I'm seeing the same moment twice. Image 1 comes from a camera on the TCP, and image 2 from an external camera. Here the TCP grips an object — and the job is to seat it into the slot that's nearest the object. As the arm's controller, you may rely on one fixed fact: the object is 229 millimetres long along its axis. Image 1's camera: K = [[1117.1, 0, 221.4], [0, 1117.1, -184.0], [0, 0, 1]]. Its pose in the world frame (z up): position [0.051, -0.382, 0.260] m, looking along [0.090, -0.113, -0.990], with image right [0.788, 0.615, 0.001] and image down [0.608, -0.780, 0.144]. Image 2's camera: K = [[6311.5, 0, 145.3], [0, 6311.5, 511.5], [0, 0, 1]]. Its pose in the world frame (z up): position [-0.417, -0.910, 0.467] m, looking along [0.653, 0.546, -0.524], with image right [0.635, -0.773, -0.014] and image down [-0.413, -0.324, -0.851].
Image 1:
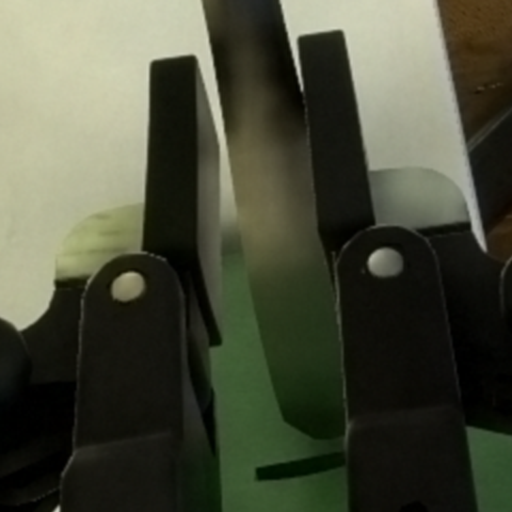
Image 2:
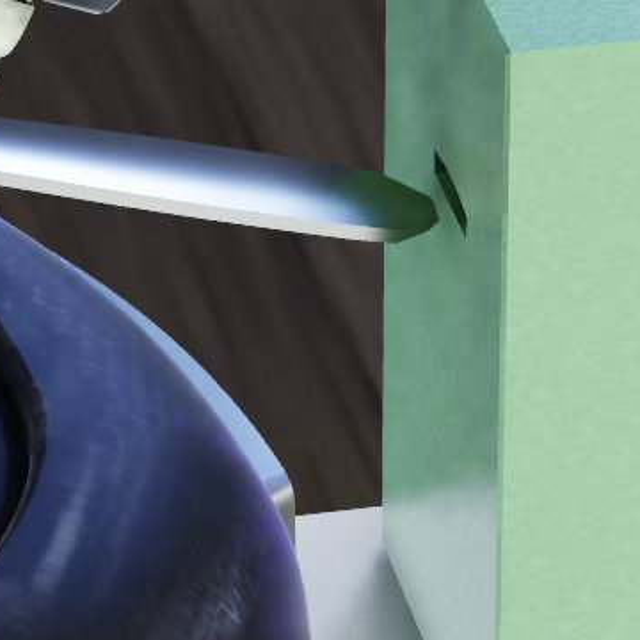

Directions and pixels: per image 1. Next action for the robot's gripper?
Tilt the object's back end 15.0 degrees to the far side, pivoting on its leading end. Shift the object 6.0 mm left and 5.7 mm to the near side. Then push it straight in.
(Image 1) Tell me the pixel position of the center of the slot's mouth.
[304, 467]
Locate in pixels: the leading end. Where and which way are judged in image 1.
[330, 433]
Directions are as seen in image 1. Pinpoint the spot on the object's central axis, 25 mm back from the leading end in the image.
[310, 335]
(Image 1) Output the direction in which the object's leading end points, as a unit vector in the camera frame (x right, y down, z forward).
[0.18, 0.90, 0.39]
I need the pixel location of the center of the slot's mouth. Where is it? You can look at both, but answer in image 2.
[450, 190]
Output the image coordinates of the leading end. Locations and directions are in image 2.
[432, 212]
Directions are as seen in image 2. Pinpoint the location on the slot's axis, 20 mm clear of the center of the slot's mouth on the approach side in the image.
[297, 206]
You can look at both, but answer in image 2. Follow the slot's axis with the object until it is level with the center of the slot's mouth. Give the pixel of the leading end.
[440, 211]
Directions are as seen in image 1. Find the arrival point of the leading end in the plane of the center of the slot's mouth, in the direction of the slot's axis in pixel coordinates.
[331, 437]
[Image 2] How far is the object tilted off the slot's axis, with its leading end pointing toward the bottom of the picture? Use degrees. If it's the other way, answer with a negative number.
13.6
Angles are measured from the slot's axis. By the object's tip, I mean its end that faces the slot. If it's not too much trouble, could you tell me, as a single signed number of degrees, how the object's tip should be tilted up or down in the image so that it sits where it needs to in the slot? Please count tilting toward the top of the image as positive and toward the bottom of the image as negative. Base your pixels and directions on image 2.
+13.6°
